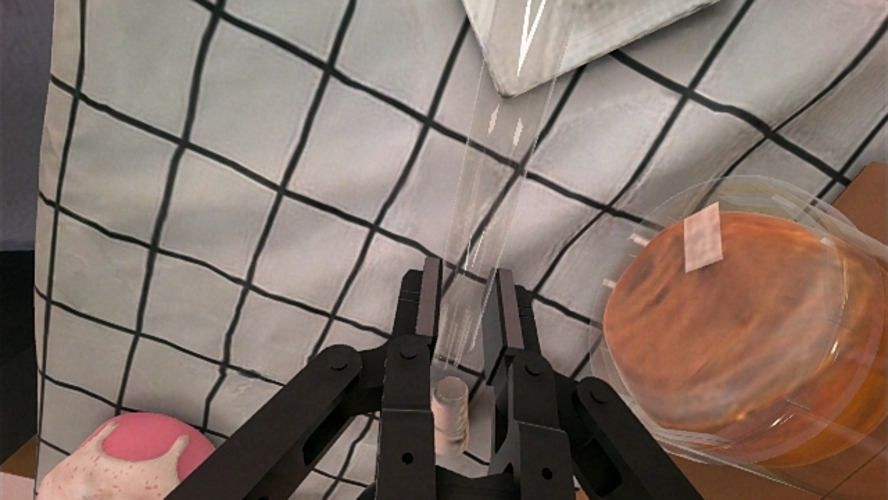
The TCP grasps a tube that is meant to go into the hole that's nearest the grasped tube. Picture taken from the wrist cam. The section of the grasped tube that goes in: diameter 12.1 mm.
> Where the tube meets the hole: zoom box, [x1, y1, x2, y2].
[330, 220, 520, 410]
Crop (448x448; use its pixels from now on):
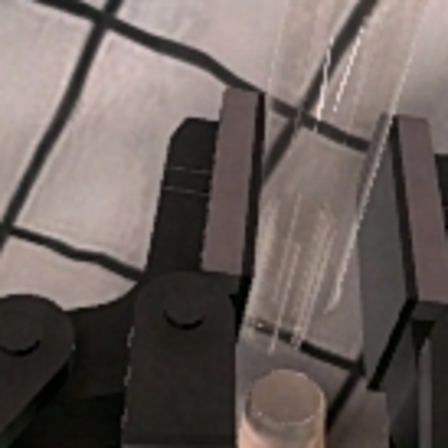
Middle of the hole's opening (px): (286, 396)
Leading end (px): (272, 326)
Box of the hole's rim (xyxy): [251, 372, 321, 422]
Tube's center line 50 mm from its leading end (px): (323, 126)
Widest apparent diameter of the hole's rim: 70 px
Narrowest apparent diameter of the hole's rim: 50 px
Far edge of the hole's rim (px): (288, 372)
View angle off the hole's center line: 46.3°
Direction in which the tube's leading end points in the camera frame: [-0.15, 0.78, 0.61]
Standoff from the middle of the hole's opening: 14.2 mm
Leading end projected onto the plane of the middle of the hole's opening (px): (266, 385)
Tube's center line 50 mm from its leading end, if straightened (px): (295, 84)
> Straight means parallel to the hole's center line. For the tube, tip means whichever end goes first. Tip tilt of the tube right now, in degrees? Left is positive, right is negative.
+5.8°
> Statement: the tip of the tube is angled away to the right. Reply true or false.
false
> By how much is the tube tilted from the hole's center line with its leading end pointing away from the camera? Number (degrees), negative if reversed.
+12.4
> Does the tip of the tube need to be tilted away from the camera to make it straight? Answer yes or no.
no
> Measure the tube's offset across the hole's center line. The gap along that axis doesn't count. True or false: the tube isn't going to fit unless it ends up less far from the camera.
True
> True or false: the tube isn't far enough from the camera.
False
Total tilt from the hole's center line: 13.7°
